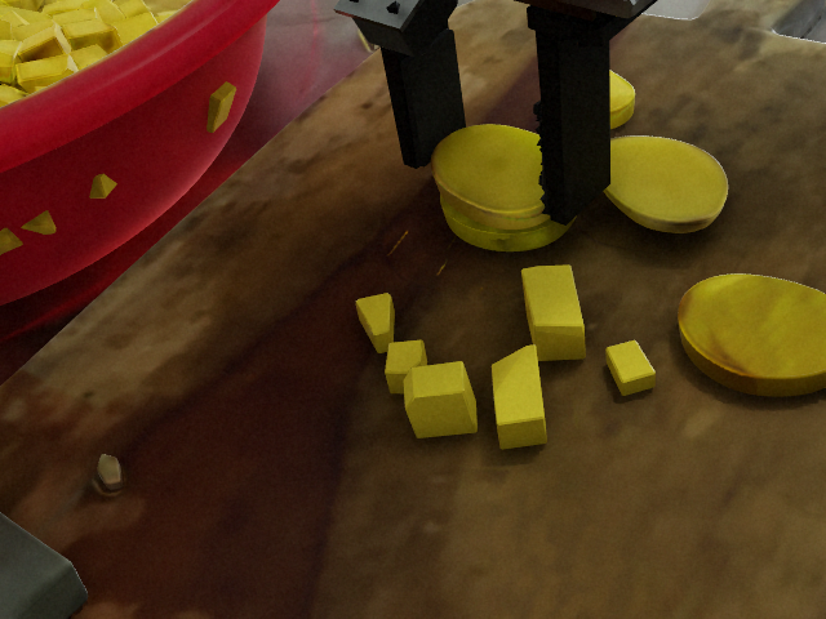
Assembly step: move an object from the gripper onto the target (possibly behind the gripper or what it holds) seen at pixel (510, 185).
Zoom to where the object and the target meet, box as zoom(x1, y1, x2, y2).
zoom(350, 30, 660, 340)
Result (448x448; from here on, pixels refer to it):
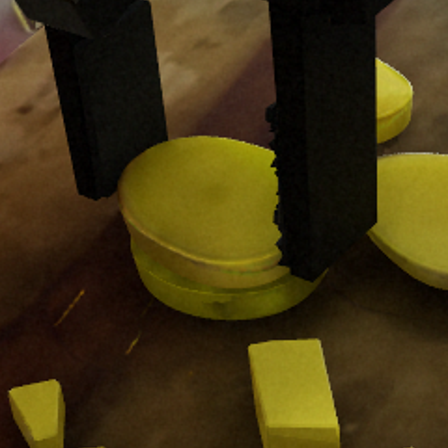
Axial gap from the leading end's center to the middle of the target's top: 0.003 m
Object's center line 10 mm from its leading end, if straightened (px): [215, 193]
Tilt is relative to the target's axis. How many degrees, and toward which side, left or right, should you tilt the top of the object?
2 degrees, right
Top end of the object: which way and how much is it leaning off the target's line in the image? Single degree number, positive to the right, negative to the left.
-2°
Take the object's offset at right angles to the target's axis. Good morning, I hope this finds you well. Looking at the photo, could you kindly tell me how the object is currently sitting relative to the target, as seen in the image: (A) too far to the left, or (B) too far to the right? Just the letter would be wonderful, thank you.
A
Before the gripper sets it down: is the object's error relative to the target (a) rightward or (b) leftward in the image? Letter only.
b
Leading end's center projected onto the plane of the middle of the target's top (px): [220, 234]
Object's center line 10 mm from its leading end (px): [213, 195]
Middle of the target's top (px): [232, 223]
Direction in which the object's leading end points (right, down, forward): [0.19, 0.68, 0.71]
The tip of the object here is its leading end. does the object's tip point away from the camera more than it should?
yes
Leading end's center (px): [219, 225]
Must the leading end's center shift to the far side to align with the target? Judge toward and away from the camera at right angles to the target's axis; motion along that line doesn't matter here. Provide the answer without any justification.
Yes
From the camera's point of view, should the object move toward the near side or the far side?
Toward the far side.
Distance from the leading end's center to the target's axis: 0.005 m
